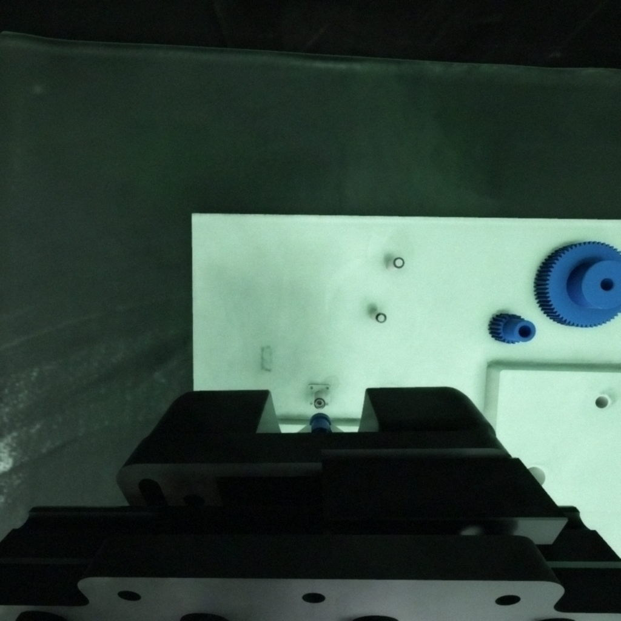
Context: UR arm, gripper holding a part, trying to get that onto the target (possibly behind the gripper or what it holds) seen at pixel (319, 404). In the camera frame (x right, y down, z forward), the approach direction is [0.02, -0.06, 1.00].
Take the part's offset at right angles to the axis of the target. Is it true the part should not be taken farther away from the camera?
Yes
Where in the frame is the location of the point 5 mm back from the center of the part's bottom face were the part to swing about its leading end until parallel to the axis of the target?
[320, 426]
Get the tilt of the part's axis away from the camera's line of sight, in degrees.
33.6
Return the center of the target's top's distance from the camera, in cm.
18.8 cm
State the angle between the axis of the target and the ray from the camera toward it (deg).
24.8
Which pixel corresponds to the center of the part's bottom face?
[320, 422]
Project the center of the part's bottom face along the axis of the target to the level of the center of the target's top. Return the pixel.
[319, 409]
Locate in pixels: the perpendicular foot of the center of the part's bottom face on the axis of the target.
[320, 416]
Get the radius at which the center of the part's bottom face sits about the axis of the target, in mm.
4.0
